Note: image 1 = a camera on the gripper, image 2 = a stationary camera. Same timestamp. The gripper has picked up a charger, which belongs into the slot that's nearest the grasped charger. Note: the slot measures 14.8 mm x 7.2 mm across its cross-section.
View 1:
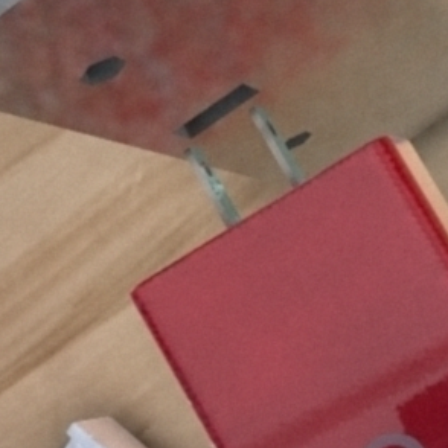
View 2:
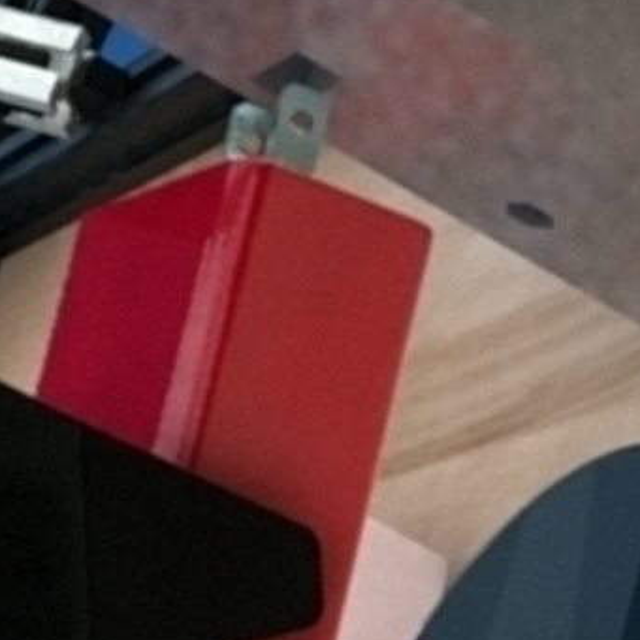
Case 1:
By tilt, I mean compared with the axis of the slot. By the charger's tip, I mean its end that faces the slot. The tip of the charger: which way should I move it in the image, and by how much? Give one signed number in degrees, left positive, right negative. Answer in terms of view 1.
-2°
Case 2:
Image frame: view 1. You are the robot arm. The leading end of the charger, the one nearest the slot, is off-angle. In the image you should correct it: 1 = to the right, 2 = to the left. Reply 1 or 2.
1
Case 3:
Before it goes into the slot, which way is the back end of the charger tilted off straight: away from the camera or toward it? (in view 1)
The back end is tilted 10° away from the camera.
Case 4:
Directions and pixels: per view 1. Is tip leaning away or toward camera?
toward
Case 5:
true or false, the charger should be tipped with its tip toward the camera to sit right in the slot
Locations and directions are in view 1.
false
